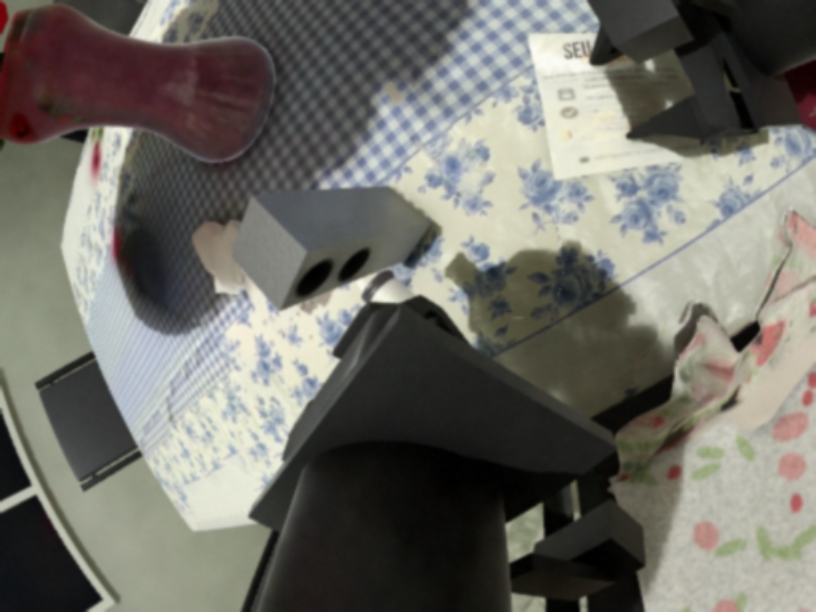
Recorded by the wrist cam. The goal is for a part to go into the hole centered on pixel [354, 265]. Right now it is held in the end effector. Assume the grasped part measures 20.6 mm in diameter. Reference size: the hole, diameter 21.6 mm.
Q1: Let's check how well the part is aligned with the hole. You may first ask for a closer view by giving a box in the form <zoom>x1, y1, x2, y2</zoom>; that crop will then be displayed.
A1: <zoom>310, 170, 470, 330</zoom>
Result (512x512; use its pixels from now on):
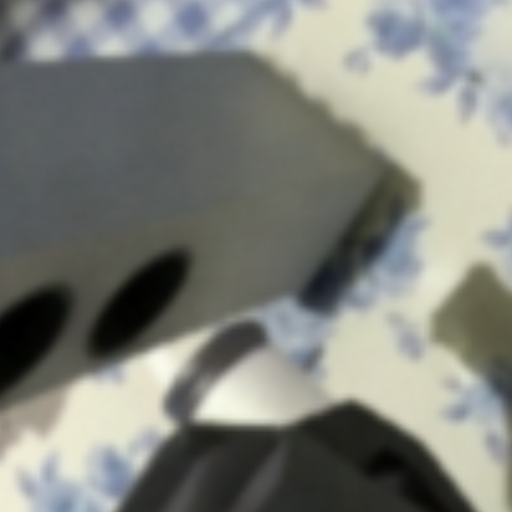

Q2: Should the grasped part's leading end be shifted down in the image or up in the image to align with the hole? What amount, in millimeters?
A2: Down, 0.2 mm
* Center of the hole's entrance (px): (140, 303)
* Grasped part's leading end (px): (208, 366)
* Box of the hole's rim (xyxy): [92, 254, 185, 351]
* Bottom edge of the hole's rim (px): (96, 350)
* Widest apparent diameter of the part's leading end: 132 px
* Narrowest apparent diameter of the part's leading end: 39 px
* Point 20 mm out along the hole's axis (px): (222, 381)
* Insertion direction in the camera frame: [-0.72, -0.67, 0.17]
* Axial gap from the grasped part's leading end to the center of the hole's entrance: 20.0 mm
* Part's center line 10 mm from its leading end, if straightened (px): (253, 409)
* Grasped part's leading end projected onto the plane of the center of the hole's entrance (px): (121, 284)
